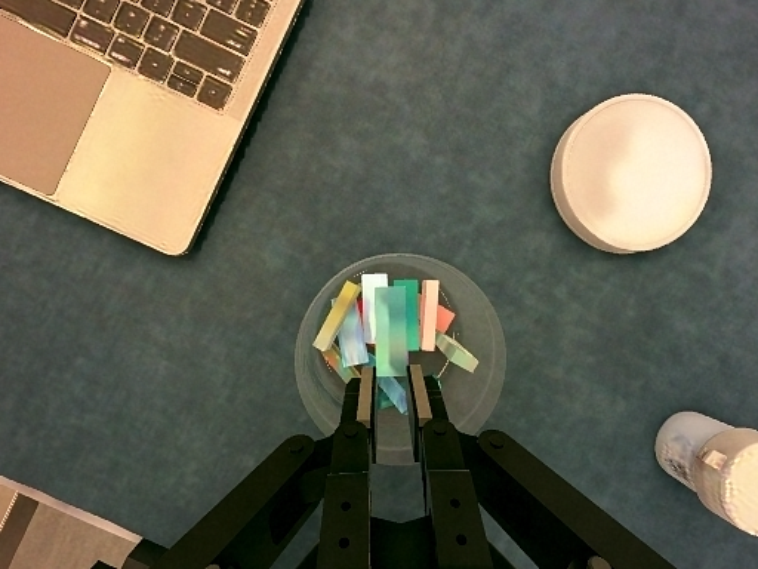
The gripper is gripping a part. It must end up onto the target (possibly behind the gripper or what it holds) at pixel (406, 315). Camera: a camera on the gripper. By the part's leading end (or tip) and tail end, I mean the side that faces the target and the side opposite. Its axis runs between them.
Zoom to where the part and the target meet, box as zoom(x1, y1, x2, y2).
zoom(270, 240, 430, 400)
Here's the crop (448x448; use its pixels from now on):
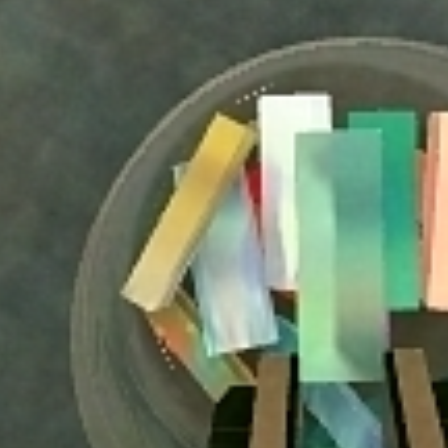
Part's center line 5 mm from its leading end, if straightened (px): (340,255)

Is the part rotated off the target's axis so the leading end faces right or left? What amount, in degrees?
Hard to tell from this view: somewhere between 21.0° left and 7.0° right. I'd look again from closer, or from another side.
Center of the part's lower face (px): (338,251)

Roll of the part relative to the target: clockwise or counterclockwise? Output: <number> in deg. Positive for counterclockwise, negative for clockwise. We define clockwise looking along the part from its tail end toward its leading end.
-0.6
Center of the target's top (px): (384,211)
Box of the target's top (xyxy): [347, 110, 421, 312]

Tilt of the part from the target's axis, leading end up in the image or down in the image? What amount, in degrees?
Hard to tell from this view: probably between 15.0° up and 13.0° down. A closer look or another angle would help.
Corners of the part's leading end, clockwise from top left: (295,131), (377,130), (381,371), (298,373)

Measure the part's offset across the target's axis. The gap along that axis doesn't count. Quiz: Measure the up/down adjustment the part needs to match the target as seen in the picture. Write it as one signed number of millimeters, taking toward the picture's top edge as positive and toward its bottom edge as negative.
+3.5 mm

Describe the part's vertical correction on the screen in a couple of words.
Move it up
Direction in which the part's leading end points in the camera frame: [-0.03, 0.03, 1.00]
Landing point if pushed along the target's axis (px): (325,227)
